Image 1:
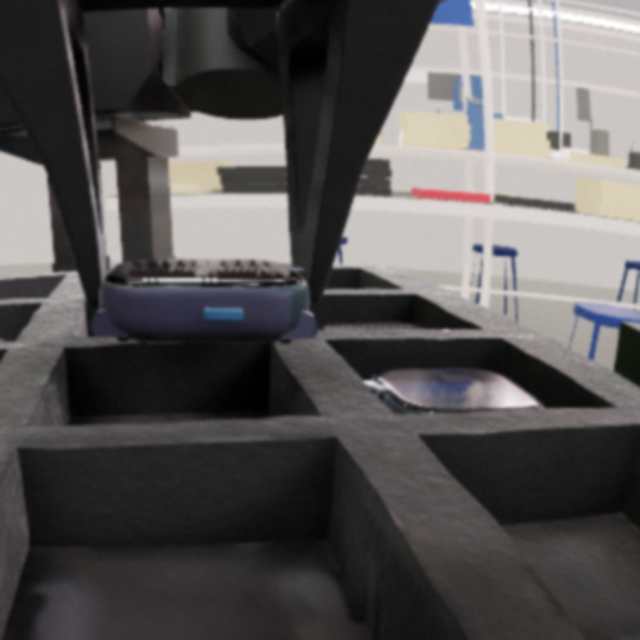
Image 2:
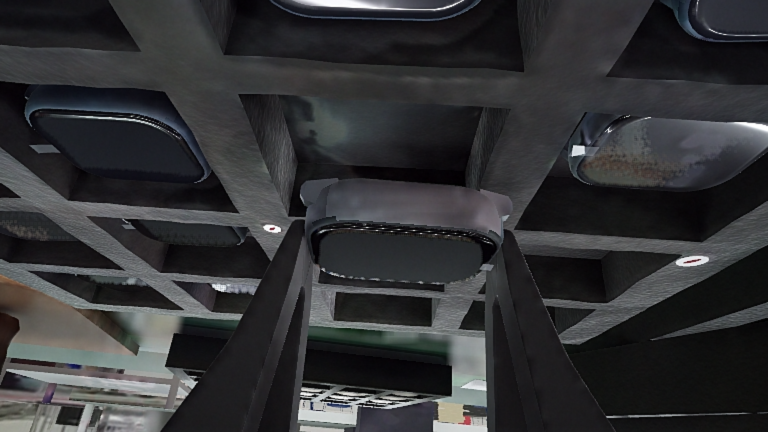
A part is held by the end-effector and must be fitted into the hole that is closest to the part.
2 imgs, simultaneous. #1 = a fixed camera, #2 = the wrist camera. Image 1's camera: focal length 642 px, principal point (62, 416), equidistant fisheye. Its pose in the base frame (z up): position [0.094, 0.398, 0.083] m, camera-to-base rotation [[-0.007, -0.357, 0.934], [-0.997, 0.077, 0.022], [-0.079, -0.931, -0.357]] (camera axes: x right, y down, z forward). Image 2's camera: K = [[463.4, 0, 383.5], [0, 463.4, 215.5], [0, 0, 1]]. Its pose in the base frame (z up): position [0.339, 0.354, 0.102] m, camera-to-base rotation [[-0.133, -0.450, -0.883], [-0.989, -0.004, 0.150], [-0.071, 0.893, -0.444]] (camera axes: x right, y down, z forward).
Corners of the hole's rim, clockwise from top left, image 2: (235, 90), (512, 107), (465, 227), (286, 215)
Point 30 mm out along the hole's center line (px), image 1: (165, 246)
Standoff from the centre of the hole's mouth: 0.0105 m
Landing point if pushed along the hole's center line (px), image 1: (204, 373)
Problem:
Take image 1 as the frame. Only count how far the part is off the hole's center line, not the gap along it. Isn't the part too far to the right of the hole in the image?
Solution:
Yes
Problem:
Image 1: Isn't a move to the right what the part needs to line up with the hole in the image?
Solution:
No
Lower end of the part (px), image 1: (203, 329)
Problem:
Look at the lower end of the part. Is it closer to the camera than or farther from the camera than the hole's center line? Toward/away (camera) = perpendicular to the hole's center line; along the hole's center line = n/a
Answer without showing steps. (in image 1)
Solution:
Farther
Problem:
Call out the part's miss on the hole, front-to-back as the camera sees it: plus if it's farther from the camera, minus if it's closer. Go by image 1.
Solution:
+1.5 mm
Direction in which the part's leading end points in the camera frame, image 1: [0.06, 0.93, 0.37]
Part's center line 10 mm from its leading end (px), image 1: (203, 286)
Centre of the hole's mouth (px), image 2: (374, 173)
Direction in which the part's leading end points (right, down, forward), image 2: [0.05, -0.90, 0.44]
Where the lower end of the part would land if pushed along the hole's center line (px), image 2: (404, 173)
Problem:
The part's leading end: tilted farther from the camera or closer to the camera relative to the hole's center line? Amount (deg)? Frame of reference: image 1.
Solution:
0°
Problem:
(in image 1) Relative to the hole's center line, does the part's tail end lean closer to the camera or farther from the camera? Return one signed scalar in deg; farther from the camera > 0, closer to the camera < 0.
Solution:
0
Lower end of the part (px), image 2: (402, 208)
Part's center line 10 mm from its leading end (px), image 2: (400, 244)
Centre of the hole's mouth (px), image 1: (170, 375)
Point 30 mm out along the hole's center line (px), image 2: (364, 280)
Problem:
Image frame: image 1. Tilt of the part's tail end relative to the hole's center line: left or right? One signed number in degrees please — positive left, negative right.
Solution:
-1
